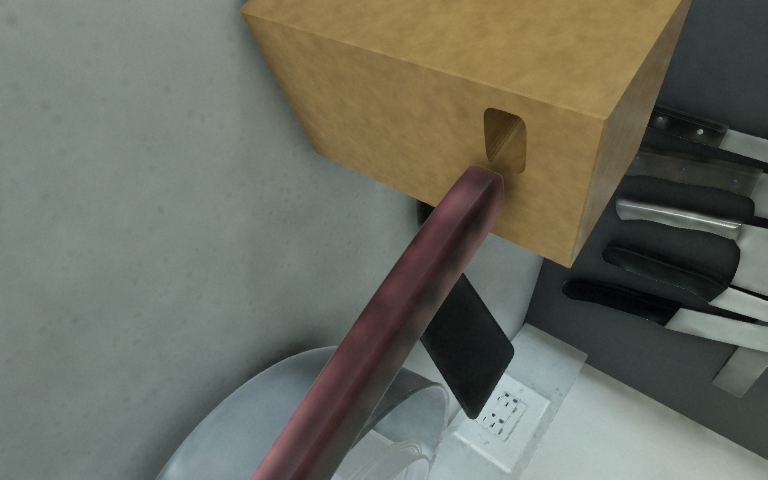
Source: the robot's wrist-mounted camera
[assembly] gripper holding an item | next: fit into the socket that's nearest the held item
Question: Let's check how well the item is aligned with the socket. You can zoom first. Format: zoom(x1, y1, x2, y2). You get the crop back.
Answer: zoom(270, 50, 640, 420)
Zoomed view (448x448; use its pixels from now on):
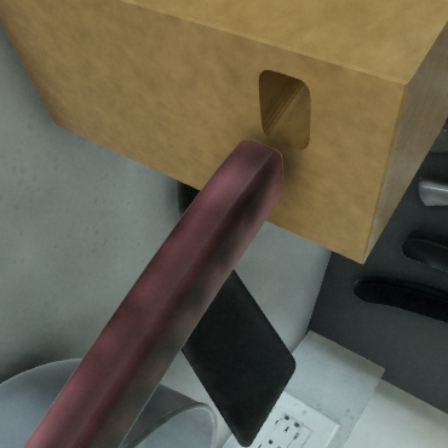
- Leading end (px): (269, 156)
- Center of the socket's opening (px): (284, 112)
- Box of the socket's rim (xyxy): [258, 70, 310, 149]
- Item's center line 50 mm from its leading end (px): (123, 368)
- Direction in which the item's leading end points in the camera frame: [0.58, -0.79, 0.22]
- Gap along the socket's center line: 8.2 mm
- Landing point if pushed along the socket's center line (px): (289, 127)
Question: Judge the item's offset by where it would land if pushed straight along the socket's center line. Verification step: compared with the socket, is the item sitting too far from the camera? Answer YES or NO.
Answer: YES
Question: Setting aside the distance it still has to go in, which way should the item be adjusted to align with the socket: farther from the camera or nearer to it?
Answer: Nearer
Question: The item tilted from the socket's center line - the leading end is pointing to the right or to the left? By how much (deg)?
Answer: 0 degrees
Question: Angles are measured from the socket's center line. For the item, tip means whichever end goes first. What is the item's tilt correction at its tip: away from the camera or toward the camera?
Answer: The tip needs 4° away from the camera.
